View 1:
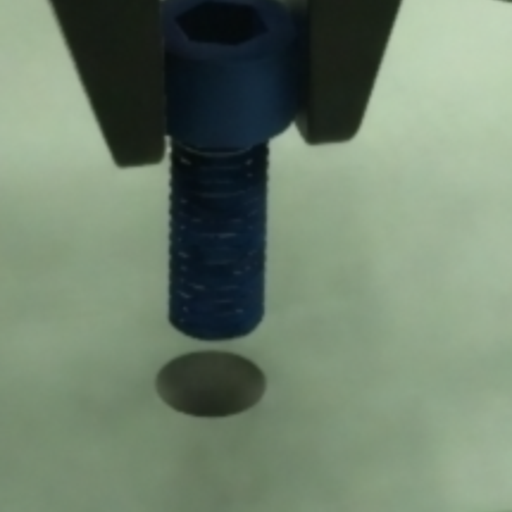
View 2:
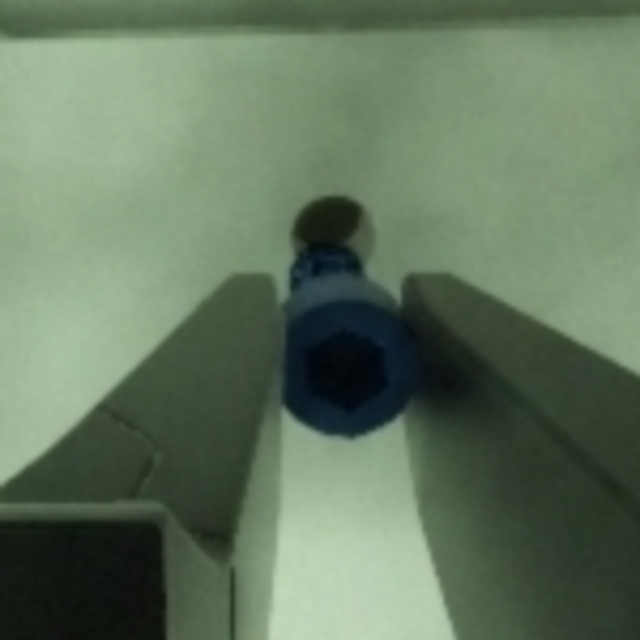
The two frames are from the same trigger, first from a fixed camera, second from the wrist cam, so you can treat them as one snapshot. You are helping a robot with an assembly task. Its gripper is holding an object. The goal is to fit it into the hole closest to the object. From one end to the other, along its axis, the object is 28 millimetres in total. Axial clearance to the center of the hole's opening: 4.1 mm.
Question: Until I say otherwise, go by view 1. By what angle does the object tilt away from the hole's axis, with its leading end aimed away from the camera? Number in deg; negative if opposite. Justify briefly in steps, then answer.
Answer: Leading end at [216, 317]
20 mm back along its center line: [220, 108]
If it were straight, that would be at [216, 113]
The difference has a component of 5.1 px away from the camera
At about 7.02 px/mm, that's 5.1 / 7.02 = 0.7 mm
Its rear end leans asin(0.7 / 20) = 2° that way, so its leading end points towards the camera
So: -2
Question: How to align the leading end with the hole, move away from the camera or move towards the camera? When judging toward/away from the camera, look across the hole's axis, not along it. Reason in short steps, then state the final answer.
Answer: View 1: leading end at [216, 317], hole at [210, 382]
View 2: leading end at [326, 275], hole at [333, 236]
Let g be the gap along the axis, d the offset away from view 1's camera, and s the offset to the right in view 1
s ≈ 0.4 mm
In view 1 it looks 5.3 mm out along the axis: 0.8 g + 0.6 d = 5.3
In view 2 it looks 3.5 mm out along the axis: 0.24 g + 0.81 d - 0.54 s = 3.5
Solving: g = 4.1 mm, d = 3.4 mm
So: Towards
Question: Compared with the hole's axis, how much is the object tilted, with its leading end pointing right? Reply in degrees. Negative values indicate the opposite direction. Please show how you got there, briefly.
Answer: Leading end at [216, 317]
20 mm back along its center line: [220, 108]
If it were straight, that would be at [216, 113]
The difference has a component of 3.7 px right
At about 12.65 px/mm, that's 3.7 / 12.65 = 0.3 mm
Its rear end leans asin(0.3 / 20) = 1° that way, so its leading end points left
So: -1
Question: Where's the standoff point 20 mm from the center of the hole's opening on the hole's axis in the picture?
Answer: [210, 181]
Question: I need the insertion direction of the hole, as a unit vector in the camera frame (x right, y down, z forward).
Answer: [-0.06, 0.76, 0.65]
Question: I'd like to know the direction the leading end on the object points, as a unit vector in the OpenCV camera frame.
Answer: [-0.07, 0.78, 0.62]
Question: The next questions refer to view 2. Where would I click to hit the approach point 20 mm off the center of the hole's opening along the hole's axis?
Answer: [353, 285]
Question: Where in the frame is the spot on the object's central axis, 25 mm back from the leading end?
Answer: [343, 358]
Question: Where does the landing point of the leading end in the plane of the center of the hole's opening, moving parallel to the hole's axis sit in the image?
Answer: [323, 266]
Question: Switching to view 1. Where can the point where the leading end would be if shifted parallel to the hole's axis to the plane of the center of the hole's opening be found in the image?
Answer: [216, 358]
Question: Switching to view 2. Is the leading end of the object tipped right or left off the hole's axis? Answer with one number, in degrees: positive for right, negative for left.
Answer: 1
